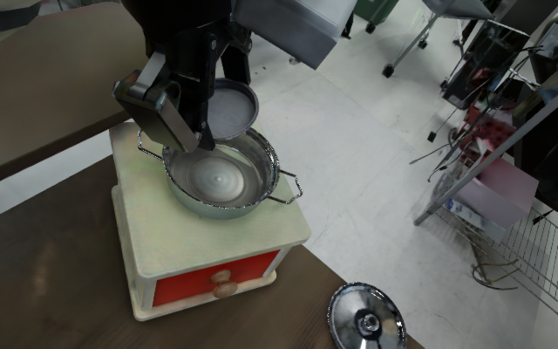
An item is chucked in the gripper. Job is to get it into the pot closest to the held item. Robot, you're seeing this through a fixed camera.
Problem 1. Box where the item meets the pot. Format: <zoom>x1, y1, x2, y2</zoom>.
<zoom>100, 20, 310, 230</zoom>
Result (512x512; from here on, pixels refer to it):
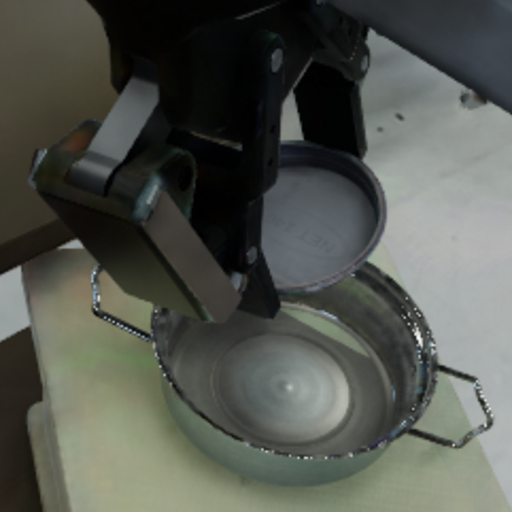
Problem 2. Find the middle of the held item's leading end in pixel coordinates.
(293, 228)
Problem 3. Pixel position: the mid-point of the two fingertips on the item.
(296, 236)
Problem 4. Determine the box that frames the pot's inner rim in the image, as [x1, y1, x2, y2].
[157, 236, 433, 453]
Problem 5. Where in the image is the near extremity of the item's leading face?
(276, 297)
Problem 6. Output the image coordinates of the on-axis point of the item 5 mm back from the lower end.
(291, 219)
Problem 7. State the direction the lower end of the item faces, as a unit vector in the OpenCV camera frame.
[0.00, 0.50, 0.87]
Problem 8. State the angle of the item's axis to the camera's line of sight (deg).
40
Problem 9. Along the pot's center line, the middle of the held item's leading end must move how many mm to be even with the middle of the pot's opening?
19 mm
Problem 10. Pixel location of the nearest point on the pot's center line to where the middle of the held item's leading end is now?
(314, 300)
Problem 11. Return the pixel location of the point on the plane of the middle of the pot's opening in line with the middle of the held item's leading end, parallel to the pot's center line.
(282, 265)
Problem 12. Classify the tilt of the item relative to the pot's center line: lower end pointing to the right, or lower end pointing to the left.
right
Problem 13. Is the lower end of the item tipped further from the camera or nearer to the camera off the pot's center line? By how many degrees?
12° further
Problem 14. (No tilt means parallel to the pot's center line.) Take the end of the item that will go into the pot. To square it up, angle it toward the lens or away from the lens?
Toward the lens
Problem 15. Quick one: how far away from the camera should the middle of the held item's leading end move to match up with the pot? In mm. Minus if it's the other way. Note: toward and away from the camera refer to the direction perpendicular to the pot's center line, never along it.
-30
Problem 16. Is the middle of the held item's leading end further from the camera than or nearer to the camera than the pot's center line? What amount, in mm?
30 mm further
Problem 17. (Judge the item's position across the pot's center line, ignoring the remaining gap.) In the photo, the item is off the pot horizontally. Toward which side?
The left side
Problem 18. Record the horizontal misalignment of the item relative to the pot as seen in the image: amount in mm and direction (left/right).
14 mm left
